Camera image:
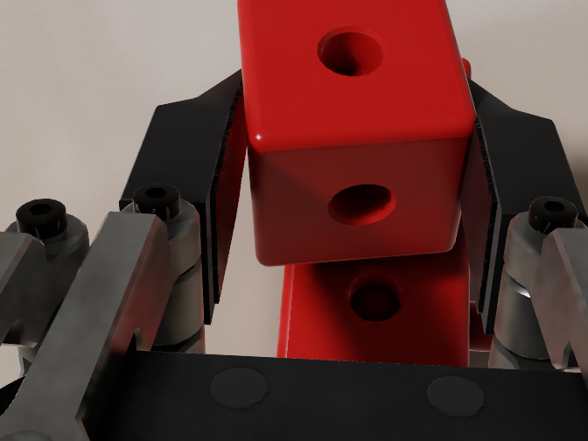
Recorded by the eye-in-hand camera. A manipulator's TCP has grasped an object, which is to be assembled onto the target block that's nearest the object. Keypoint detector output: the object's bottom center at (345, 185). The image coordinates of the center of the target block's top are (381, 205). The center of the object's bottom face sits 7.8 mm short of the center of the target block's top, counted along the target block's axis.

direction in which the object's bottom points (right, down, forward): [-0.02, 0.63, 0.78]
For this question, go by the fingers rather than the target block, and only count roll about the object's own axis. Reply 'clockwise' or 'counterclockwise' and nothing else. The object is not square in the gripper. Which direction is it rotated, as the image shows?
counterclockwise
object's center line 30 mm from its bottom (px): (351, 72)
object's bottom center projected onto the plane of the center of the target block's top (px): (344, 201)
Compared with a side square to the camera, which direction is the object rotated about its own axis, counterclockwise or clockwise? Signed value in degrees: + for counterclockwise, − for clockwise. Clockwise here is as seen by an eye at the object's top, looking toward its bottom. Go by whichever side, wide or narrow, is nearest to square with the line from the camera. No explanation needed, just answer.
9
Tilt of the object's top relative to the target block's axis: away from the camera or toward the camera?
away
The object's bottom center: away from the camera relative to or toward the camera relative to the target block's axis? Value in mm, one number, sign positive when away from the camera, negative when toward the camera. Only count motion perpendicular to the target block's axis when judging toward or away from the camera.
0.5
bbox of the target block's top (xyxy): [278, 46, 471, 392]
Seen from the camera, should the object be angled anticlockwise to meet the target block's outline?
No
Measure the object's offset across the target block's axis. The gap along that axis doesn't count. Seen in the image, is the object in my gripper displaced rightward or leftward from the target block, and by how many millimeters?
Leftward, 7.1 mm
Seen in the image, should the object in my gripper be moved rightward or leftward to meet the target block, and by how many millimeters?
Rightward, 7.1 mm
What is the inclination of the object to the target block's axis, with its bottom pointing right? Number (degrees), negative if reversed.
-1
